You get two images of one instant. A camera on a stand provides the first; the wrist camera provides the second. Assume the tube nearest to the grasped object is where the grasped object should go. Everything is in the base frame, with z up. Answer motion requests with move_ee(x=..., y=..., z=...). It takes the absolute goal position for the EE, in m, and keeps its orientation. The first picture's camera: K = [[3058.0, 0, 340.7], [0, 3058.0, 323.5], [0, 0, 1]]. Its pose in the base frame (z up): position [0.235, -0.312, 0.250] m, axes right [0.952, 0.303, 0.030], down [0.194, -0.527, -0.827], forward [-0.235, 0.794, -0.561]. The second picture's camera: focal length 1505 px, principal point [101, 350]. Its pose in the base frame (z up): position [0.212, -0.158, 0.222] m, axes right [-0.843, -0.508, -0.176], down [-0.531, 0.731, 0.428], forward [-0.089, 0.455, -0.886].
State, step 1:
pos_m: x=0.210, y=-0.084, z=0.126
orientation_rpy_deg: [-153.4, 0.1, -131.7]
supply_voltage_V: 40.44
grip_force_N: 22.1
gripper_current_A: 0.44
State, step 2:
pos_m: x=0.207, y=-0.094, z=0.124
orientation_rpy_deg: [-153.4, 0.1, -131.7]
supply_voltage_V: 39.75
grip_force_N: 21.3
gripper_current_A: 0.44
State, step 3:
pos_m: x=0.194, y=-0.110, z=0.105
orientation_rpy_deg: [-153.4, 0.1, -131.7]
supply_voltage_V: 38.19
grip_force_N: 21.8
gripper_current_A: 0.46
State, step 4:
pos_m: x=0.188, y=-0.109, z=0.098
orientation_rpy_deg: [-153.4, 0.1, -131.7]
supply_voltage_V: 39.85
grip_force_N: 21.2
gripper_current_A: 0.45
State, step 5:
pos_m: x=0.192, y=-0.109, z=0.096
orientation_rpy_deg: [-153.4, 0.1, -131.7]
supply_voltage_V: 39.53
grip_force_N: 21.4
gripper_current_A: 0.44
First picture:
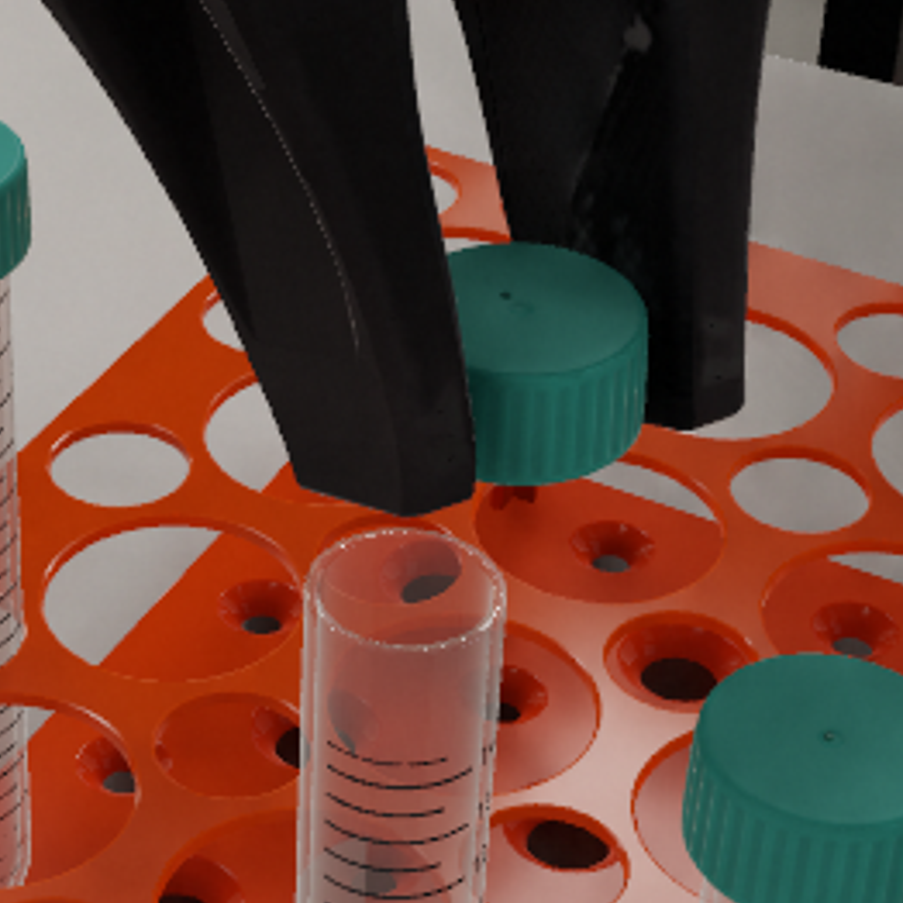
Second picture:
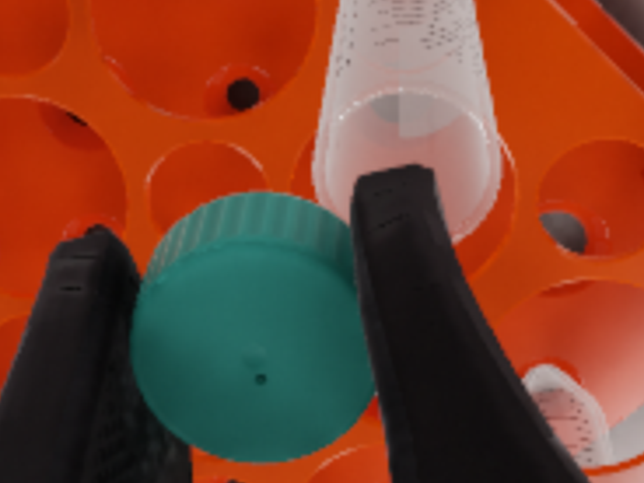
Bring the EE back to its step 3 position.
move_ee(x=0.194, y=-0.110, z=0.105)

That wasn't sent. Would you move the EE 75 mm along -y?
move_ee(x=0.192, y=-0.184, z=0.096)

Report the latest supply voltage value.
39.53 V
